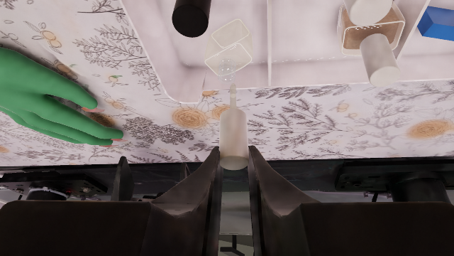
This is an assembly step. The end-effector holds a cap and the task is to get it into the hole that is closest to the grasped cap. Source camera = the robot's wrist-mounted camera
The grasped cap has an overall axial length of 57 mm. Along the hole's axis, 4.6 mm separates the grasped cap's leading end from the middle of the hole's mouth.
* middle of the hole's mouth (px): (226, 79)
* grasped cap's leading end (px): (232, 84)
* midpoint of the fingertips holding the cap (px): (233, 142)
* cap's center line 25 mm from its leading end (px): (233, 114)
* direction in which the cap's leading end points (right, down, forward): [0.00, -0.80, 0.60]
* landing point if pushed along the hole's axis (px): (233, 79)

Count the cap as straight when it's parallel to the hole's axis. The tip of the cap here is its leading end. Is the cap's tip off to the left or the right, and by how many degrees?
The left, 3°

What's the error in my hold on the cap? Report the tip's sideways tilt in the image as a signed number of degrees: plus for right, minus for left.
-3°

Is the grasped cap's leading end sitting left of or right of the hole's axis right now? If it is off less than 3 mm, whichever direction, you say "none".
right

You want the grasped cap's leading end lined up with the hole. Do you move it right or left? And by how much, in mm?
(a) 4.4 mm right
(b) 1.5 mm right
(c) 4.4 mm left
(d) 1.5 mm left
c

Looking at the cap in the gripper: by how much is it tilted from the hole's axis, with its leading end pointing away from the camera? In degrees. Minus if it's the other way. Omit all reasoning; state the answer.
4

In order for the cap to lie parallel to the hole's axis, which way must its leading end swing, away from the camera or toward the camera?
toward

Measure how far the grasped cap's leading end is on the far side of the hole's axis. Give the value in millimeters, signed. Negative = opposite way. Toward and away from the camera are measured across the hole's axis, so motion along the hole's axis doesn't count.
-0.5
